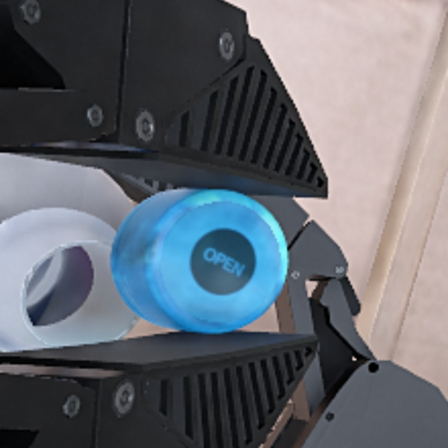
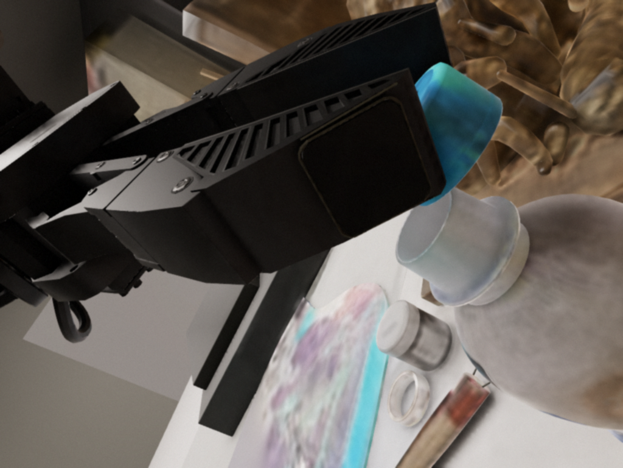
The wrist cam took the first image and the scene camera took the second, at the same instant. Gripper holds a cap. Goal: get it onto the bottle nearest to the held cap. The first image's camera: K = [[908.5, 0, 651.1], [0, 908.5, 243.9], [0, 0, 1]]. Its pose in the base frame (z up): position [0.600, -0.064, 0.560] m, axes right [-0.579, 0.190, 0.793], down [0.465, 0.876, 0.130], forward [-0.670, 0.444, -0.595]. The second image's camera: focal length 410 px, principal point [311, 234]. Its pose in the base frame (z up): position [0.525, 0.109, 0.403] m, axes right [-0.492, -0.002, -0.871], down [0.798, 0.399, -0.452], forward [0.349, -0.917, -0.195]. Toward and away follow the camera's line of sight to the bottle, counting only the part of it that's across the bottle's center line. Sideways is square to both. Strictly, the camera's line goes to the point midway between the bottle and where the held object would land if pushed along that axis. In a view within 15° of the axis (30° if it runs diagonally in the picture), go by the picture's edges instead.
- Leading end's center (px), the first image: [185, 259]
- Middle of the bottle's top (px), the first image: [85, 296]
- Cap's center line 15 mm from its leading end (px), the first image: [219, 261]
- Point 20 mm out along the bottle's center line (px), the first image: [128, 312]
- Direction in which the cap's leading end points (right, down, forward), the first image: [-0.79, -0.02, 0.62]
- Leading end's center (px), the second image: [456, 153]
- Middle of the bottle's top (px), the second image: [422, 223]
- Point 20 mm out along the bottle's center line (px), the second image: [359, 188]
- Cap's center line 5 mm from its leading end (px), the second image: [440, 143]
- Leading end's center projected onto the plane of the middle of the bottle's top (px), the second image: [469, 162]
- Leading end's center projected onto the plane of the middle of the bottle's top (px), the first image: [176, 256]

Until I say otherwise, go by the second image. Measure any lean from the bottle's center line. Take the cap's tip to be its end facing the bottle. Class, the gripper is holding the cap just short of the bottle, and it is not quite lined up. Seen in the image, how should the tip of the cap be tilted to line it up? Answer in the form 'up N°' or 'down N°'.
up 2.5°

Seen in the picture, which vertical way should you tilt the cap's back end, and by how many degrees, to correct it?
Down, 2.5°

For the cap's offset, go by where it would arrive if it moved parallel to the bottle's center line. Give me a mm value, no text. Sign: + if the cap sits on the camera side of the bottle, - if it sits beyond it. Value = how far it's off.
3.5

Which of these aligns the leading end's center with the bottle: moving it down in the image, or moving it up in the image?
Down

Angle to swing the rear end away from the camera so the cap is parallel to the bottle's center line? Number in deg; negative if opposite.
-5.6

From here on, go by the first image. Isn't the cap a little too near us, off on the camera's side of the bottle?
No

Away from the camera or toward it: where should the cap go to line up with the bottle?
Toward it

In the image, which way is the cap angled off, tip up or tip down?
Tip down

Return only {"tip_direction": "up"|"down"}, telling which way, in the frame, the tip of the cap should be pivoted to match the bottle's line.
{"tip_direction": "up"}

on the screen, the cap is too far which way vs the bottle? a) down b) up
b

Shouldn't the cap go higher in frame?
No
